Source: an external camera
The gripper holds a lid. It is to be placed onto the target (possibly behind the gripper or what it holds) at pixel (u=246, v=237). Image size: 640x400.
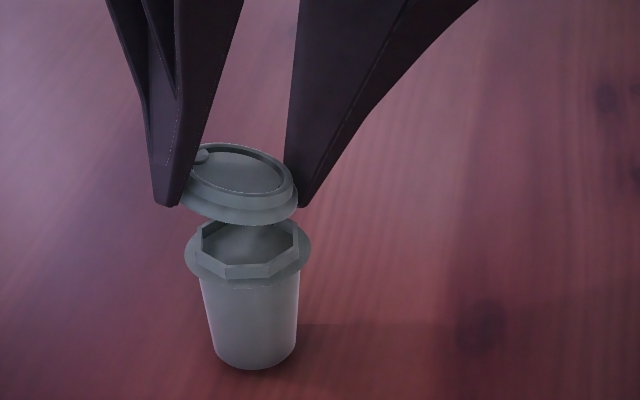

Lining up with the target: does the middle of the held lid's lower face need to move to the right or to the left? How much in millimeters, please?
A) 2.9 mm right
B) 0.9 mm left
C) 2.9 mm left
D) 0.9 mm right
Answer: A
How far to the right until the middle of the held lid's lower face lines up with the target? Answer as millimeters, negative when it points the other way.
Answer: 2.9
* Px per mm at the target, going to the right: 3.6
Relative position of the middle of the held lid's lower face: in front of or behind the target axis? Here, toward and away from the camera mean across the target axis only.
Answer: Behind
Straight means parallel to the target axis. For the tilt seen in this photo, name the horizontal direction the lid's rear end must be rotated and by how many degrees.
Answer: Left, 15°
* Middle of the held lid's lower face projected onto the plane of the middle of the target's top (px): (236, 233)
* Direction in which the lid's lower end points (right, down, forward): [-0.22, 0.86, 0.45]
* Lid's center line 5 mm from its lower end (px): (236, 175)
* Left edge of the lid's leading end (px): (167, 181)
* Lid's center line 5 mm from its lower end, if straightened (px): (231, 176)
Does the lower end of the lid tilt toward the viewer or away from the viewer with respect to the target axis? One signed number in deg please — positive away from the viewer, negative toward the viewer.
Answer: -4
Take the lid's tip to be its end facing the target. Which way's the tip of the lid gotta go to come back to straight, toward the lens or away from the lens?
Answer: Away
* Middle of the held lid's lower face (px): (232, 191)
